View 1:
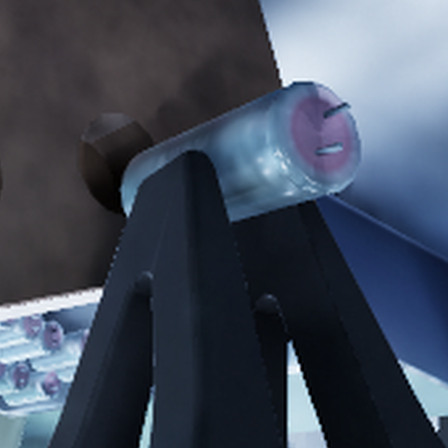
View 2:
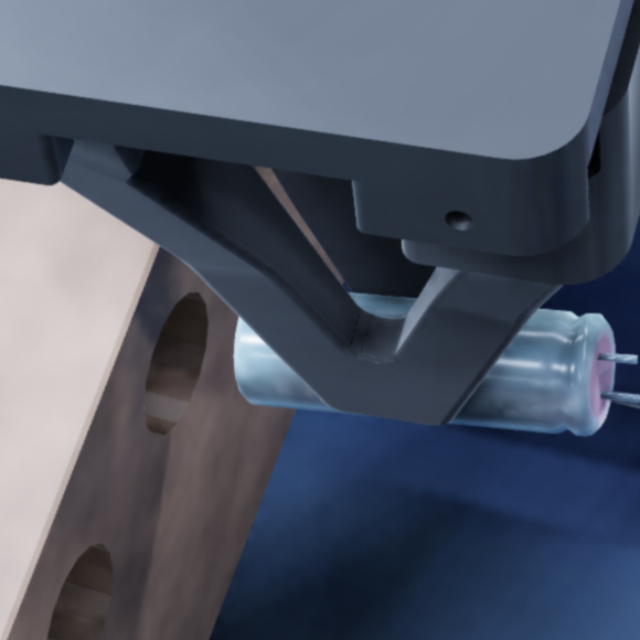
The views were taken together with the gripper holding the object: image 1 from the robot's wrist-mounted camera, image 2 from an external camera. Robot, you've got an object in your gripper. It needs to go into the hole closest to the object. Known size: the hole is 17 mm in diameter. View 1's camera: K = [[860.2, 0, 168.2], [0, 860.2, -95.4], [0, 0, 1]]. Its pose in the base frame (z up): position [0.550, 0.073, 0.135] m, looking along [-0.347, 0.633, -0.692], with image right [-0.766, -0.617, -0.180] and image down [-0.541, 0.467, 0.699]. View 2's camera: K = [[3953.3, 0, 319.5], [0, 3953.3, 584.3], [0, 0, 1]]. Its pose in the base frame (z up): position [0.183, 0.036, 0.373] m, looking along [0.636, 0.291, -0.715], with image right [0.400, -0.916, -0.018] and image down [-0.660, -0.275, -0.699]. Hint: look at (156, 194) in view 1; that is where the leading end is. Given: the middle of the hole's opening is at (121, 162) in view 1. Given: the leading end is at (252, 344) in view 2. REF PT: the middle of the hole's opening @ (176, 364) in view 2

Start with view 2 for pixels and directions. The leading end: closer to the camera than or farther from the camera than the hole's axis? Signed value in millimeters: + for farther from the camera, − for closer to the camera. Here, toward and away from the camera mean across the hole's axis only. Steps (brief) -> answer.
View 2: leading end at (252, 344), hole at (176, 364)
View 1: leading end at (156, 194), hole at (121, 162)
Let g be the gap along the axis, d the offset away from view 2's camera, and s the offset downward in view 2
s ≈ -4.6 mm
In view 2 it looks 7.5 mm out along the axis: 0.94 g + 0.34 d = 7.5
In view 1 it looks 6.6 mm across the axis (down is positive): -1.0 d + 0.01 s = 6.6
Solving: g = 10.4 mm, d = -6.6 mm
So: -6.6
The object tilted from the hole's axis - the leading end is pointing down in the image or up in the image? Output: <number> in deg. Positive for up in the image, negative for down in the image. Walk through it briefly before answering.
Leading end at (252, 344)
30 mm back along its center line: (508, 367)
If it were straight, that would be at (500, 414)
The difference has a component of 47.4 px up in the image
At about 9.1 px/mm, that's 47.4 / 9.1 = 5.2 mm
Its rear end leans asin(5.2 / 30) = 10° that way, so its leading end points down in the image
So: -10
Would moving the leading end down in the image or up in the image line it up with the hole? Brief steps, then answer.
Leading end at (252, 344), hole at (176, 364)
Gap along the axis ≈ 10.4 mm
Pushed straight in, it lands at (168, 320)
Its miss has a component of 40.0 px up in the image
Scale that way ≈ 8.78 px/mm
Offset = 40.0 / 8.78 = 4.6 mm
So: down
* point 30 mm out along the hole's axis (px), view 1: (241, 105)
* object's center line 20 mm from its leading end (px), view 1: (227, 168)
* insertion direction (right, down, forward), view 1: [-0.62, 0.47, 0.63]
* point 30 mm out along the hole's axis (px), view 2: (417, 433)
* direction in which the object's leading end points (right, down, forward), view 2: [-0.95, -0.10, 0.30]
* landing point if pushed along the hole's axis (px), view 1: (117, 211)
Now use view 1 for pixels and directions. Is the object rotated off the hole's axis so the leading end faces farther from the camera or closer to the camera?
farther
